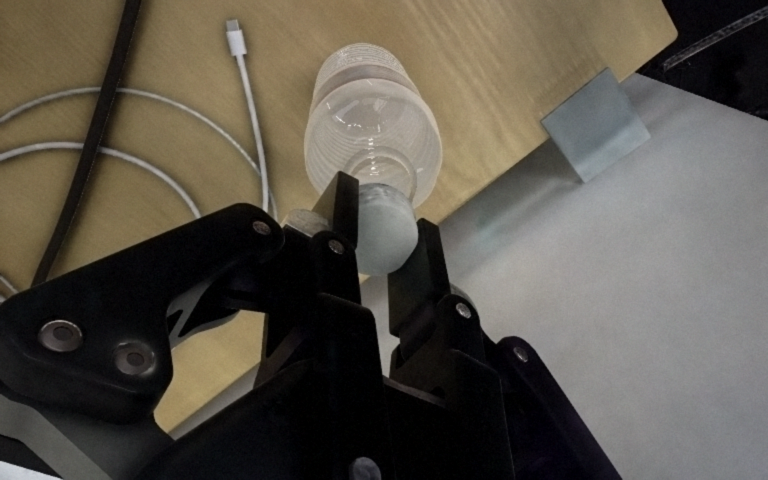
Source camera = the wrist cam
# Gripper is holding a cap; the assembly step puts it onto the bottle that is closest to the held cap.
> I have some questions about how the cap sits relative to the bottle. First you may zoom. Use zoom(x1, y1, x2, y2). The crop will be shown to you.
zoom(280, 90, 460, 270)
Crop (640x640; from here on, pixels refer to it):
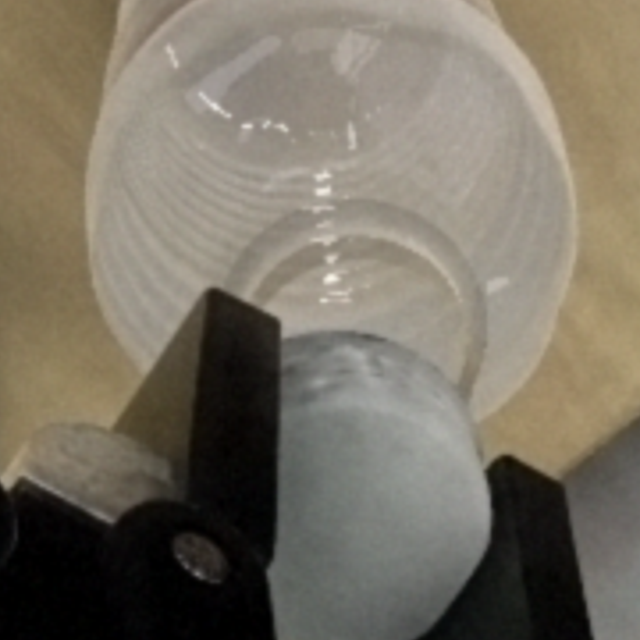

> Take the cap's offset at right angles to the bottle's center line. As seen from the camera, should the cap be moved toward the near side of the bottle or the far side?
far

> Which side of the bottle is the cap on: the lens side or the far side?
the lens side

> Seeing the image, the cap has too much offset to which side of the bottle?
The left

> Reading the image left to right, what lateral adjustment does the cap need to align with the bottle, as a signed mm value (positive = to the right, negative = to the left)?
+4 mm

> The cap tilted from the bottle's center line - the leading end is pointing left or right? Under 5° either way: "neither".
neither

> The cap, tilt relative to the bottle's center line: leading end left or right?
left
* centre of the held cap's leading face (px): (329, 476)
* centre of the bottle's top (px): (353, 345)
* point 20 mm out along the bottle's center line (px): (366, 421)
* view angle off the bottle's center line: 23°
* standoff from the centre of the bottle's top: 35 mm
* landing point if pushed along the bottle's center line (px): (311, 335)
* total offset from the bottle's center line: 5 mm
